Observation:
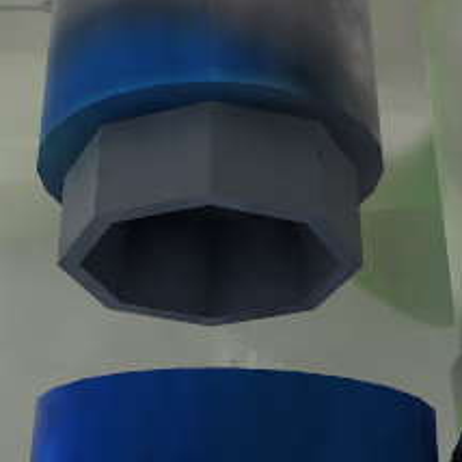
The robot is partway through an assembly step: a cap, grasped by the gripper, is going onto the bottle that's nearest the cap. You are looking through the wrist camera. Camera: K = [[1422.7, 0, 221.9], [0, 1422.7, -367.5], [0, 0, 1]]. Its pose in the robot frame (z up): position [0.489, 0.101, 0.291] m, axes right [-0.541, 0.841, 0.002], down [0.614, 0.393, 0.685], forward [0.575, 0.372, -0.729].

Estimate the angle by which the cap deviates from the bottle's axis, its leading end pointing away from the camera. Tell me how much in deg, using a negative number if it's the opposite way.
-7

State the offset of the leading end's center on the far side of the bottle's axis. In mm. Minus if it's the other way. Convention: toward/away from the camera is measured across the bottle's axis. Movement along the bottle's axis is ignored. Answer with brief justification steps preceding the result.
Leading end at [235, 415], bottle at [209, 266]
Gap along the axis ≈ 8.7 mm
Pushed straight on, it lands at [233, 279]
Its miss has a component of 12.9 px further from the camera
Scale that way ≈ 6.12 px/mm
Offset = 12.9 / 6.12 = 2.1 mm
So: 2.1

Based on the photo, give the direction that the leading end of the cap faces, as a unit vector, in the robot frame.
[-0.12, -0.05, -0.99]

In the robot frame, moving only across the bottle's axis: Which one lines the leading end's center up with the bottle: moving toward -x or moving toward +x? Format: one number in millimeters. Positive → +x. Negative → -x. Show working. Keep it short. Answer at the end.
Move to the right ≈ -1.7 mm, along [-0.54, 0.84, 0.00]
Move further from the camera ≈ -2.1 mm, along [0.84, 0.54, 0.00]
x: -1.7 × -0.54 + -2.1 × 0.84 = -0.8 mm
So: -0.8

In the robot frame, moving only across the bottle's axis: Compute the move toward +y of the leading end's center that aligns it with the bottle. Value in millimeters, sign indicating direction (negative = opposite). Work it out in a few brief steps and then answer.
Move to the right ≈ -1.7 mm, along [-0.54, 0.84, 0.00]
Move further from the camera ≈ -2.1 mm, along [0.84, 0.54, 0.00]
y: -1.7 × 0.84 + -2.1 × 0.54 = -2.6 mm
So: -2.6

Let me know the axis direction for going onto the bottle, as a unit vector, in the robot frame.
[0.00, 0.00, -1.00]

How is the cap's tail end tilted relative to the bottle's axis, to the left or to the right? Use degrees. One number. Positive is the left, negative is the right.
1
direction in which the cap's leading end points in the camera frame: [0.02, -0.77, 0.64]
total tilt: 7°
